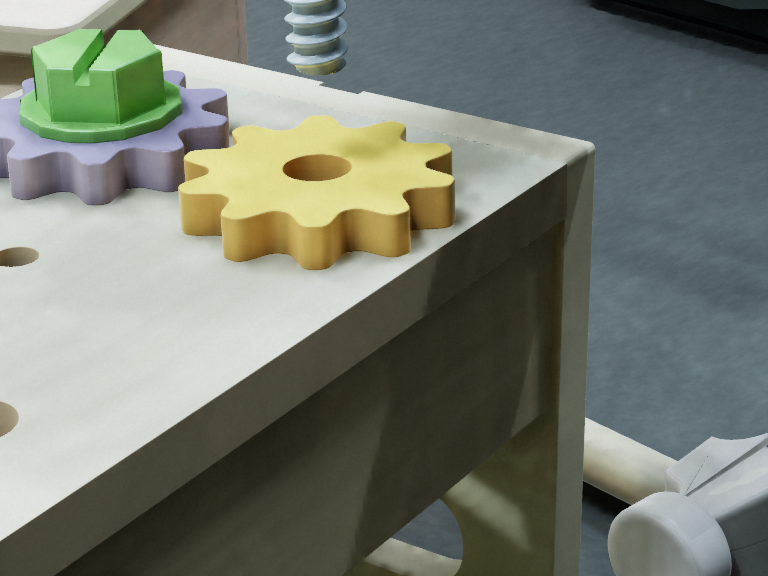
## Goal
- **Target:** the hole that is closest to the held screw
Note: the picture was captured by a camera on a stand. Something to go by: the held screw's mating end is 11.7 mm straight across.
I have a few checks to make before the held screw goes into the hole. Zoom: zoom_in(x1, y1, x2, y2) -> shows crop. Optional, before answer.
zoom_in(200, 0, 460, 260)
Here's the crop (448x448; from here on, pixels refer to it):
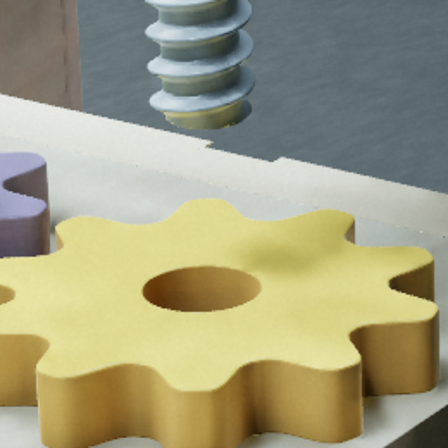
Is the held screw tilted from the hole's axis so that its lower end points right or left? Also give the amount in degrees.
0°
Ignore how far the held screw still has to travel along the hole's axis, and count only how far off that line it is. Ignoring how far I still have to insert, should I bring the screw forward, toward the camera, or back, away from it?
I should bring it forward.
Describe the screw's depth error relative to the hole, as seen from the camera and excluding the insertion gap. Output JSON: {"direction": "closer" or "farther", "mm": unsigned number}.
{"direction": "farther", "mm": 1.4}
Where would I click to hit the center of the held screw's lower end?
(202, 114)
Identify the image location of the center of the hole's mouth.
(201, 287)
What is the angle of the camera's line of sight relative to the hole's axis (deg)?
67°
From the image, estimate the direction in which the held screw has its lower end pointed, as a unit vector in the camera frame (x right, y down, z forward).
[0.03, 0.89, 0.45]
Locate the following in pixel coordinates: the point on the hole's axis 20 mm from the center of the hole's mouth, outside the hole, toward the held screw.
(194, 119)
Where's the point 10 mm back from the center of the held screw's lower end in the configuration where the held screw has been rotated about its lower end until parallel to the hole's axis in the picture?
(199, 28)
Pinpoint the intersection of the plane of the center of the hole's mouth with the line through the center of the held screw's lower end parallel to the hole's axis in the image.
(210, 282)
